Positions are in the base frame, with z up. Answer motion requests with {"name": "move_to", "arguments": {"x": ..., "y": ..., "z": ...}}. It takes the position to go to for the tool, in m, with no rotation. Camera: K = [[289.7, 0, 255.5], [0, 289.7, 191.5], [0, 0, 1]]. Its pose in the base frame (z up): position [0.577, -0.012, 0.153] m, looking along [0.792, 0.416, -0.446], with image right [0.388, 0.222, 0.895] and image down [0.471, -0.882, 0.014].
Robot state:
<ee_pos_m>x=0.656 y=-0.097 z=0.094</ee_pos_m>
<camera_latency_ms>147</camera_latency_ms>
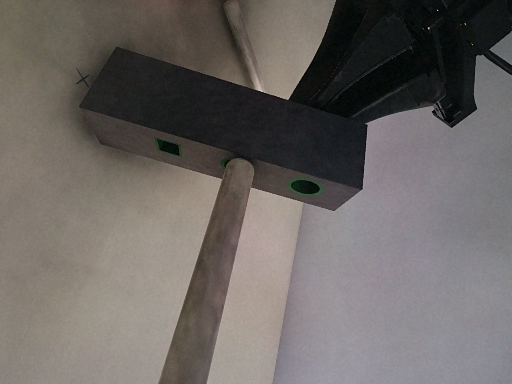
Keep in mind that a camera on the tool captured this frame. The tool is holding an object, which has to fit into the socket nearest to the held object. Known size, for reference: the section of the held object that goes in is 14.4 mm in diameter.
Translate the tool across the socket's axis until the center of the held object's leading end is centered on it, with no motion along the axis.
{"name": "move_to", "arguments": {"x": 0.660, "y": -0.097, "z": 0.090}}
